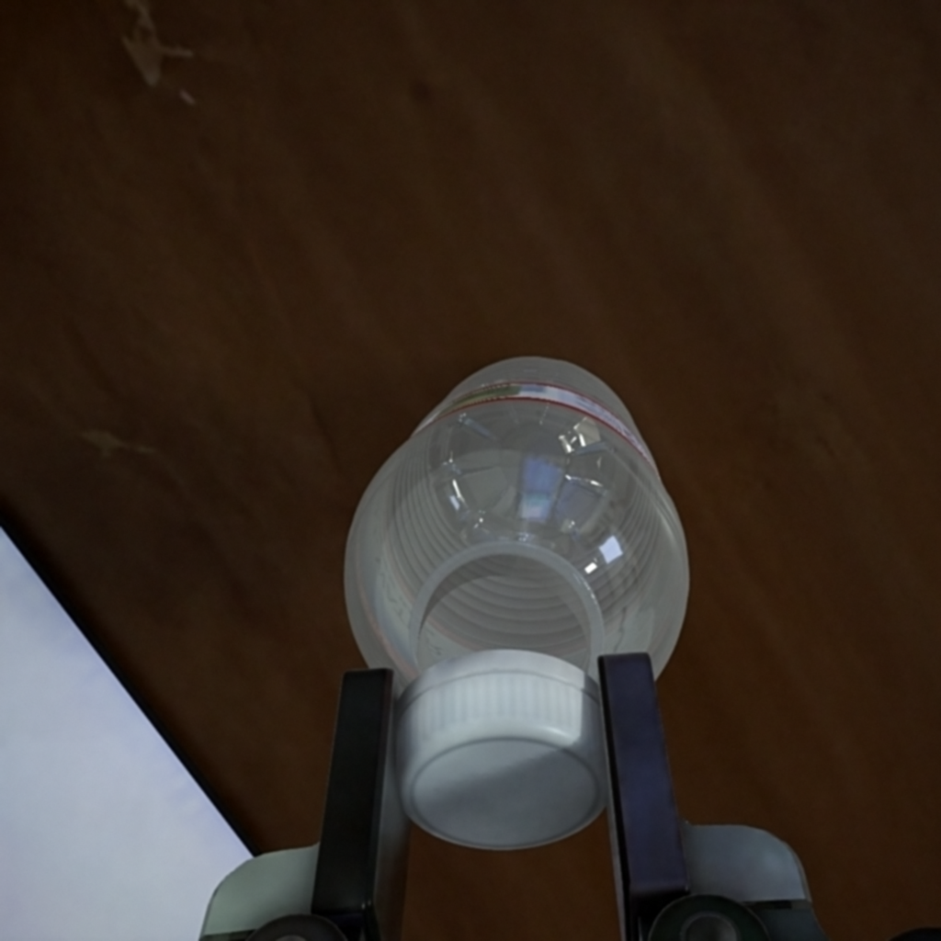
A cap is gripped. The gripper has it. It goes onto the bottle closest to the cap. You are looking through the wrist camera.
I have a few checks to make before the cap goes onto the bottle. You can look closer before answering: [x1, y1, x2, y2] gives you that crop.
[330, 540, 700, 910]
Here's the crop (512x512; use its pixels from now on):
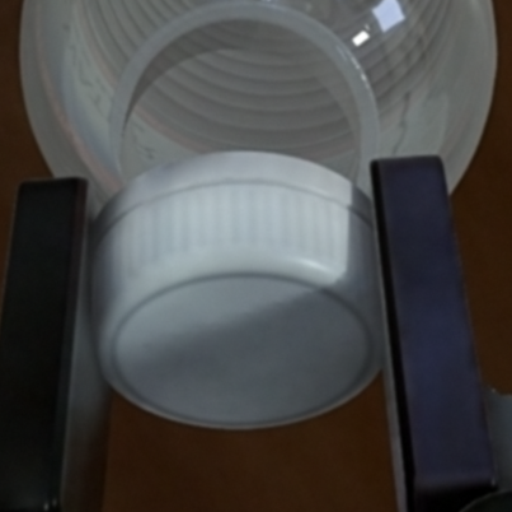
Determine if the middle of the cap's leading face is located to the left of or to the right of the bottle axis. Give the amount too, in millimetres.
1.1 mm right
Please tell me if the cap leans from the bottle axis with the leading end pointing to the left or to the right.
left
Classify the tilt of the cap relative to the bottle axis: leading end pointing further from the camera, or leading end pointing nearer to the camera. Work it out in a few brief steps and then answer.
If it were straight, the cap would be seen about 22° from end-on
It's seen about 53° from end-on
Its tail end leans 53 - 22 = 31° further from the camera, so its leading end points nearer to the camera
=> nearer
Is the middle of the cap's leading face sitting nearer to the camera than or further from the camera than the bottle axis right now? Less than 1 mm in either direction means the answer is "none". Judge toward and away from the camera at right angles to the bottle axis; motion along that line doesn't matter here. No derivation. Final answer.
further
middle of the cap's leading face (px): (237, 247)
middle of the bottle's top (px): (238, 165)
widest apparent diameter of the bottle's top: 242 px
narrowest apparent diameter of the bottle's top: 229 px
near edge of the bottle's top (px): (254, 48)
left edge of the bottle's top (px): (118, 146)
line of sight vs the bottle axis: 19°
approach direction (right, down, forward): [0.08, -0.16, 0.98]
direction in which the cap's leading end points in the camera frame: [-0.01, -0.65, 0.76]
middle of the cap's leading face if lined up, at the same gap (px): (232, 199)
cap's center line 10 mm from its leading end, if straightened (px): (232, 289)
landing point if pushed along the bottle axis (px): (242, 209)
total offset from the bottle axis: 4.8 mm
